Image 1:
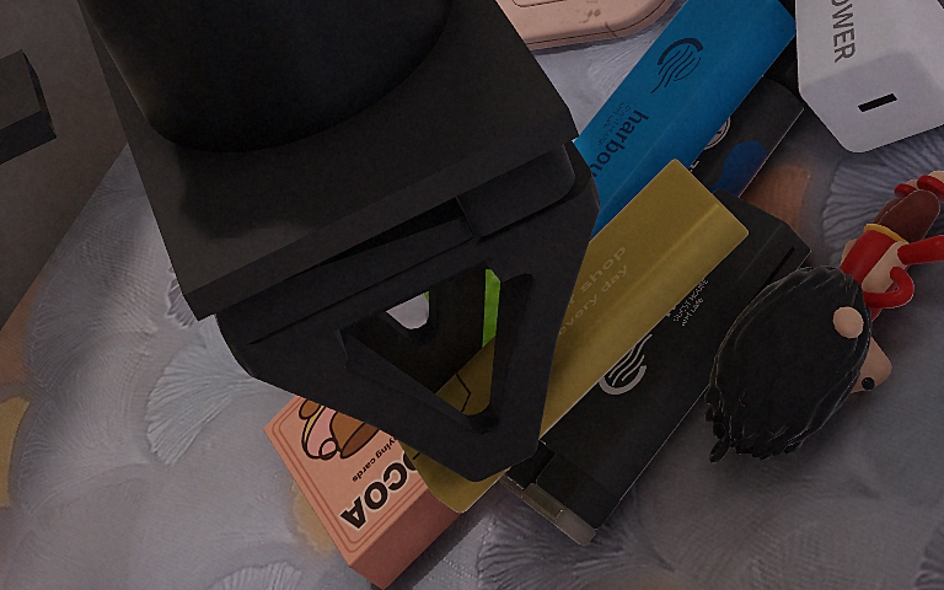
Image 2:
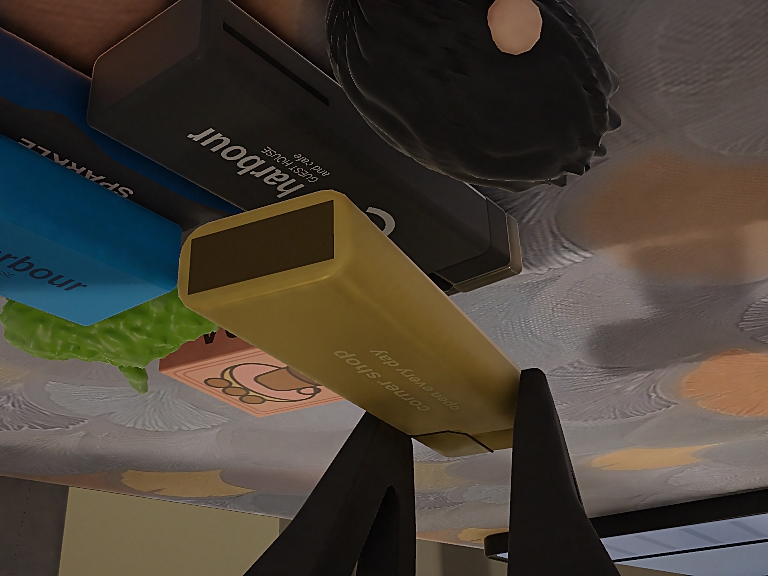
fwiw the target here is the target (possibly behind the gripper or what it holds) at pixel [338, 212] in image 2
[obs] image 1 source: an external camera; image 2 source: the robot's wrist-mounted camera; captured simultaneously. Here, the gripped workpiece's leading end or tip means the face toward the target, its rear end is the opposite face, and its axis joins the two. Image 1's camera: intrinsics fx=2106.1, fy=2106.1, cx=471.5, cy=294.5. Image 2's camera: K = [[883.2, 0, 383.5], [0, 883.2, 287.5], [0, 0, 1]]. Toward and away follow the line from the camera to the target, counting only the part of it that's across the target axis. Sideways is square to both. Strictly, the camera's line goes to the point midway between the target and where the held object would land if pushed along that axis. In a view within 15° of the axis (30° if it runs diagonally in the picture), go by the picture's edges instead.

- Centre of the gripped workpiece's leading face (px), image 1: (584, 350)
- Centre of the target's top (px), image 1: (637, 349)
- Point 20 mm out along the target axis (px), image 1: (586, 303)
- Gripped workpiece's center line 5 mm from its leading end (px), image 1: (570, 338)
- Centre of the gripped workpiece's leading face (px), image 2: (401, 320)
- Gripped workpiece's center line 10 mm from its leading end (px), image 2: (404, 382)
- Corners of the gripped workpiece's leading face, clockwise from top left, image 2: (184, 224), (340, 179), (542, 382), (436, 401)
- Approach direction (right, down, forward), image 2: [-0.04, -0.90, 0.44]
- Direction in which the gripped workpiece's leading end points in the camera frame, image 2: [-0.03, -0.90, 0.42]
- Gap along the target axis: 17.8 mm
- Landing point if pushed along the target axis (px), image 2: (396, 220)
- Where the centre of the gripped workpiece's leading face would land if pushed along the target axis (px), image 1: (630, 391)
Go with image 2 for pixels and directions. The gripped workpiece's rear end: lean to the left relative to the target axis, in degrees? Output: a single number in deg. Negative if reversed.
0
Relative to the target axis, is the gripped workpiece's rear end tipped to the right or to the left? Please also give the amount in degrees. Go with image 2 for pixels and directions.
0°
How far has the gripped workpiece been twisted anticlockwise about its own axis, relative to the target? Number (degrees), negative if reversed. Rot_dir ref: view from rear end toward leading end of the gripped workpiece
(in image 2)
-12
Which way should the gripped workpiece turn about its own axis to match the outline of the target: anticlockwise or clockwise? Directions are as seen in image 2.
Anticlockwise
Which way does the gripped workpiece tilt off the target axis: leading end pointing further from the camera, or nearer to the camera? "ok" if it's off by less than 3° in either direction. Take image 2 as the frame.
ok
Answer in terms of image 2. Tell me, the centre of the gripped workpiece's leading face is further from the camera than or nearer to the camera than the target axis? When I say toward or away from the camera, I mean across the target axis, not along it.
Further
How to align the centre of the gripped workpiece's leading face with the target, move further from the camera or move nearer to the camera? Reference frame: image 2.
Nearer
